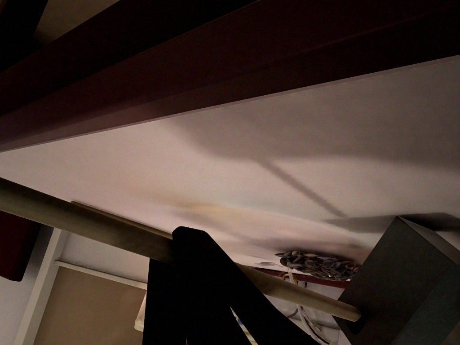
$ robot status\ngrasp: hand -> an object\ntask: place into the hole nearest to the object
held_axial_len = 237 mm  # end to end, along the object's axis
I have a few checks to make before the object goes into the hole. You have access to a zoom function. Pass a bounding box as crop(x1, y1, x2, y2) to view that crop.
crop(300, 245, 400, 345)
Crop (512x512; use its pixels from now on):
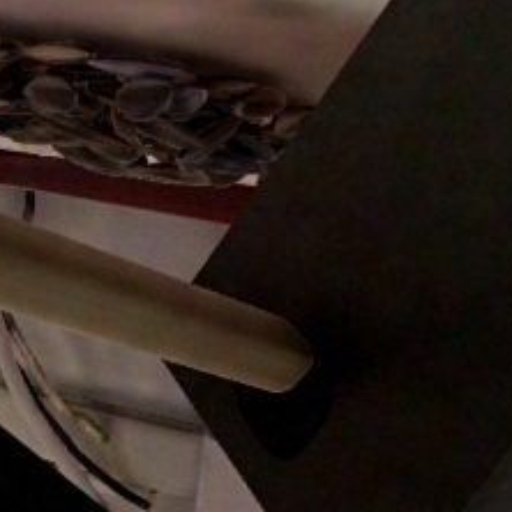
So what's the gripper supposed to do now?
Tilt the object's tail end 21 degrees away from the camera, pivoting on its leading end. Shift the object 3.6 mm down in the image. Then slide it straight in.
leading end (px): (283, 356)
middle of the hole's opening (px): (284, 392)
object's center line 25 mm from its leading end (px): (186, 323)
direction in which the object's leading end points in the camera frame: [0.60, 0.38, 0.70]
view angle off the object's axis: 22 degrees
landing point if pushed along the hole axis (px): (297, 359)
